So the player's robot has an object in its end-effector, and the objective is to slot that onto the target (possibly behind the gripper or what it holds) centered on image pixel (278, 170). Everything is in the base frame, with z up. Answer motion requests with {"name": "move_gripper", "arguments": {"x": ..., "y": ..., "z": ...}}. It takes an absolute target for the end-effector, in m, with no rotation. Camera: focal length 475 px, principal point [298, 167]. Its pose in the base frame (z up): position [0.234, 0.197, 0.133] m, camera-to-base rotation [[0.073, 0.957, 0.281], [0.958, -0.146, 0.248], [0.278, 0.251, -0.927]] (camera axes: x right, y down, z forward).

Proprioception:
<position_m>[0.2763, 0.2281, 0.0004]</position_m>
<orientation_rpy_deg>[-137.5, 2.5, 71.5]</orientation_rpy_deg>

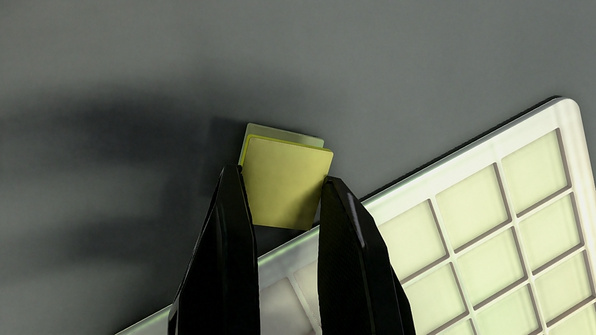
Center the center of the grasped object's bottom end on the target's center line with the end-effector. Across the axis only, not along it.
{"name": "move_gripper", "arguments": {"x": 0.2769, "y": 0.2315, "z": 0.0004}}
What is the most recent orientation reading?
[-137.5, 2.5, 71.5]
